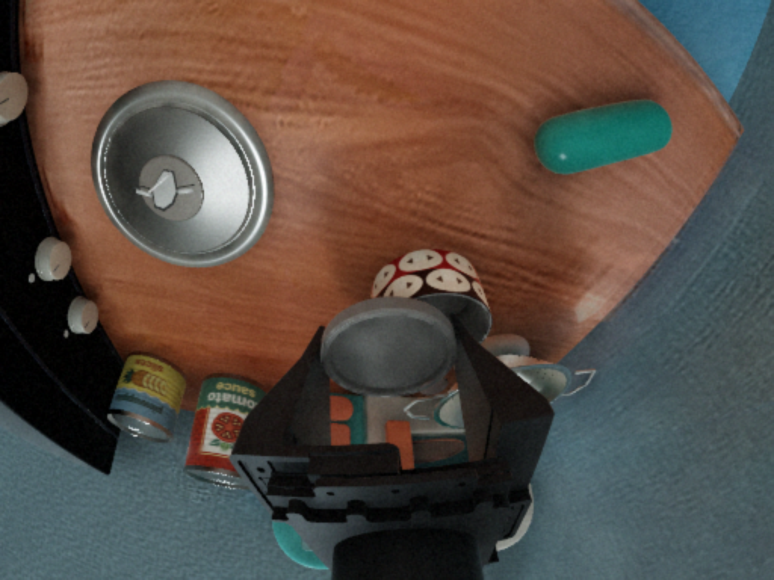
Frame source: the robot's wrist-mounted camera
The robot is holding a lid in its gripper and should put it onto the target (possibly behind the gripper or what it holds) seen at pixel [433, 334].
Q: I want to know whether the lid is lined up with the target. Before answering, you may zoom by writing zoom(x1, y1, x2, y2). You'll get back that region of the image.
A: zoom(200, 160, 610, 570)
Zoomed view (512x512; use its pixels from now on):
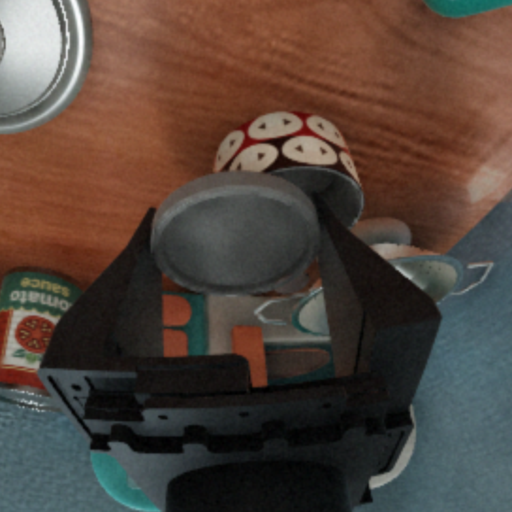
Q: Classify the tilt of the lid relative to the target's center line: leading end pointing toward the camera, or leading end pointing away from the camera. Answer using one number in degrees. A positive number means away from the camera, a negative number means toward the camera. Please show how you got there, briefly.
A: If it were straight, the lid would be seen about 56° from end-on
It's seen about 49° from end-on
Its rear end leans 56 - 49 = 7° toward the camera, so its leading end points away from the camera
So: 7
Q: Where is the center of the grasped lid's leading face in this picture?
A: [235, 233]
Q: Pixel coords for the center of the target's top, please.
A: [291, 217]
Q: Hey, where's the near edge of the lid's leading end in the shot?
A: [222, 170]
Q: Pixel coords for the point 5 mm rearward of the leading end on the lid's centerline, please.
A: [236, 242]
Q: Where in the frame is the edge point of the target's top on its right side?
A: [365, 206]
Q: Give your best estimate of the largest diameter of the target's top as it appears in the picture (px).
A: 151 px
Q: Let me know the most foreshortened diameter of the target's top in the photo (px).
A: 88 px
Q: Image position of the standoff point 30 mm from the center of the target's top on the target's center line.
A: [303, 281]
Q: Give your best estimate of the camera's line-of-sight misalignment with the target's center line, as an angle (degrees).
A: 55°
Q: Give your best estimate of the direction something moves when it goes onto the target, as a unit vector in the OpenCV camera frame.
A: [-0.06, -0.72, 0.69]
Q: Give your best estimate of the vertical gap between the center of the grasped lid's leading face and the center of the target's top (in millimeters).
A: 5.9 mm
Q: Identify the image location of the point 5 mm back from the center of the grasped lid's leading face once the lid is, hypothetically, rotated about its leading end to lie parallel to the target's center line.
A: [236, 243]
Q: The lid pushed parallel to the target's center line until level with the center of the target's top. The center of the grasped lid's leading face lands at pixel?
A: [234, 221]
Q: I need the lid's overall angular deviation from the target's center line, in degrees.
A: 8°
